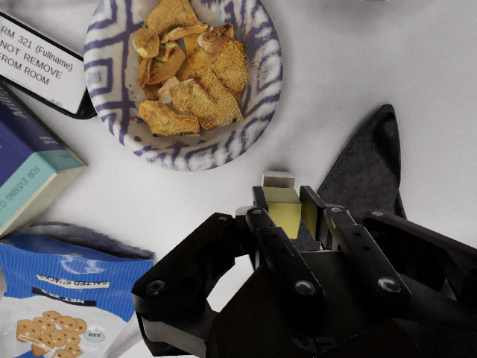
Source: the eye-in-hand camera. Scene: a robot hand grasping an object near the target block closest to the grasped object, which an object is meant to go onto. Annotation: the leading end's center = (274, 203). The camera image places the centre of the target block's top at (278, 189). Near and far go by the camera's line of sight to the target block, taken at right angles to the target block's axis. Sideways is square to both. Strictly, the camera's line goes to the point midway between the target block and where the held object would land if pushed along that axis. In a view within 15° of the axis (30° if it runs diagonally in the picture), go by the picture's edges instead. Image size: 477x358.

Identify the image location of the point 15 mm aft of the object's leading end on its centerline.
(277, 212)
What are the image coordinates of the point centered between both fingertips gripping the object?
(280, 198)
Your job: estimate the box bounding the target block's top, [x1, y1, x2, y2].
[261, 176, 295, 202]
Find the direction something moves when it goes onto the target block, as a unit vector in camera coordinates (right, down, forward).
[0.02, -0.21, 0.98]
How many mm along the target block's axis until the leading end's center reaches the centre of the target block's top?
Unclear from this far: probably 4 to 26 mm. A closer look would help.
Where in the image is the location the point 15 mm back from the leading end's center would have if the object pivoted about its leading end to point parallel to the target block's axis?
(276, 209)
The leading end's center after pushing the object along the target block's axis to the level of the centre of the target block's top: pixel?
(272, 199)
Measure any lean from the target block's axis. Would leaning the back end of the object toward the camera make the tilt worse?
No
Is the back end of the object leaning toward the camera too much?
No
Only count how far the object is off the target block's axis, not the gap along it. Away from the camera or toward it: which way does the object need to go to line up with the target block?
toward
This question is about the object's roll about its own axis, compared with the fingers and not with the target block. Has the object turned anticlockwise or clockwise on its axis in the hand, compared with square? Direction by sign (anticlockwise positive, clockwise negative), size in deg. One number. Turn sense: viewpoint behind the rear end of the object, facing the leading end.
-6
